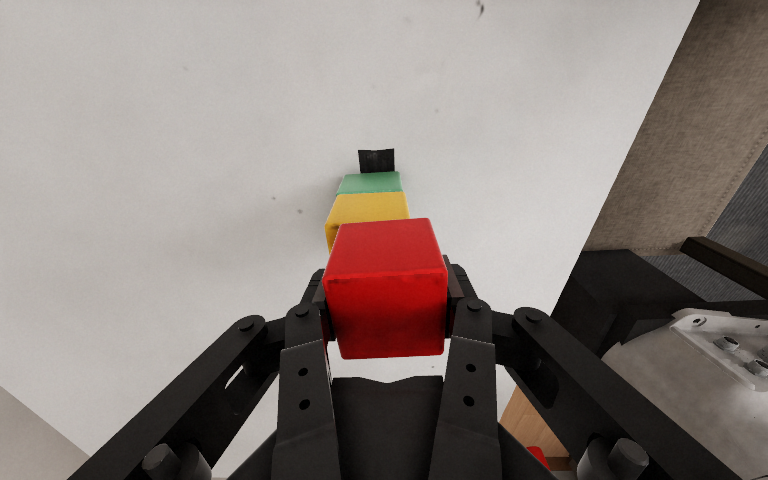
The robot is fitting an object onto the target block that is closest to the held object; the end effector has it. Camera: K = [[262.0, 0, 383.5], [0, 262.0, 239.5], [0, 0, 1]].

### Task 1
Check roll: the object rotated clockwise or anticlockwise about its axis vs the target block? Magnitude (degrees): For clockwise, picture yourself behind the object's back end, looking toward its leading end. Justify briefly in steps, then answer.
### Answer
Across its leading end, its midline runs from (346, 259) to (429, 254)
Matched to the target block, that would run from (346, 258) to (429, 255)
So it's rolled about 2° anticlockwise
Final answer: Anticlockwise, 2 degrees
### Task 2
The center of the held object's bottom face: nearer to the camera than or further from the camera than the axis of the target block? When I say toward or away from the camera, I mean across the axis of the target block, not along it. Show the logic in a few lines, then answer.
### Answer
Leading end at (387, 257), target block at (370, 260)
Gap along the axis ≈ 2.2 mm
Pushed straight on, it lands at (387, 254)
Its miss has a component of 5.7 px nearer to the camera
Scale that way ≈ 1.45 px/mm
Offset = 5.7 / 1.45 = 3.9 mm
Final answer: Nearer
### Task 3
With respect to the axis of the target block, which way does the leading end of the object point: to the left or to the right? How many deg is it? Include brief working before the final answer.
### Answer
Leading end at (387, 257)
30 mm back along its center line: (388, 293)
If it were straight, that would be at (388, 293)
The difference has a component of 0.3 px to the left
At about 2.17 px/mm, that's 0.3 / 2.17 = 0.1 mm
Its back end leans asin(0.1 / 30) = 0° that way
Final answer: 0 degrees
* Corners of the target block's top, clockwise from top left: (323, 225), (411, 221), (411, 289), (335, 292)
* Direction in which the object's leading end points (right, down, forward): [0.01, -0.50, 0.86]
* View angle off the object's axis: 34 degrees
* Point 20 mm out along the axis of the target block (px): (368, 282)
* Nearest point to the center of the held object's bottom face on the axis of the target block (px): (370, 262)
